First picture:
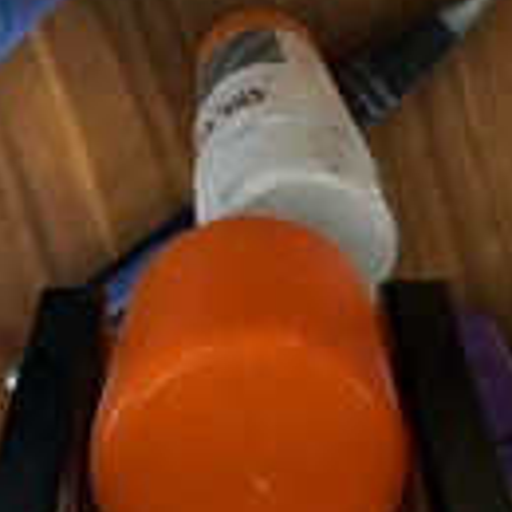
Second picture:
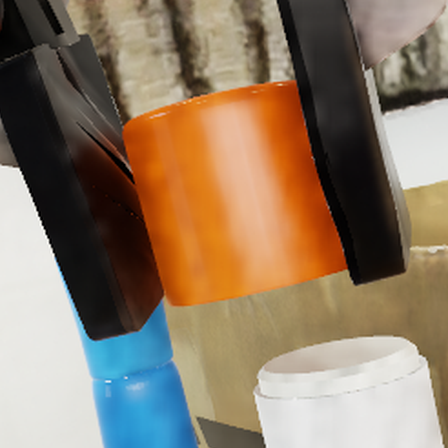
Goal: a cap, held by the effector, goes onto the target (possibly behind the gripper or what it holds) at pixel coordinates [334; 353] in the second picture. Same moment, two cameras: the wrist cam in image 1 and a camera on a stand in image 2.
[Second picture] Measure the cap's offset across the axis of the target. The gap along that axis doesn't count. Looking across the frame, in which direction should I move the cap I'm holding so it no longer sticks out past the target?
To the right.
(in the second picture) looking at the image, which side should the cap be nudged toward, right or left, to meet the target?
right
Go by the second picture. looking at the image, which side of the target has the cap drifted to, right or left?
left
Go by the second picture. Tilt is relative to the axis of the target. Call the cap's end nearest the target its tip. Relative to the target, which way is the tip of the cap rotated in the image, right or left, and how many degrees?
Right, 2 degrees
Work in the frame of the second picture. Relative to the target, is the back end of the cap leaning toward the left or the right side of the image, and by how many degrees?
Toward the left side, 2 degrees
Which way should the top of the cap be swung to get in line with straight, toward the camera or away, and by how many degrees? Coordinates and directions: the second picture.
Toward the camera, 2°
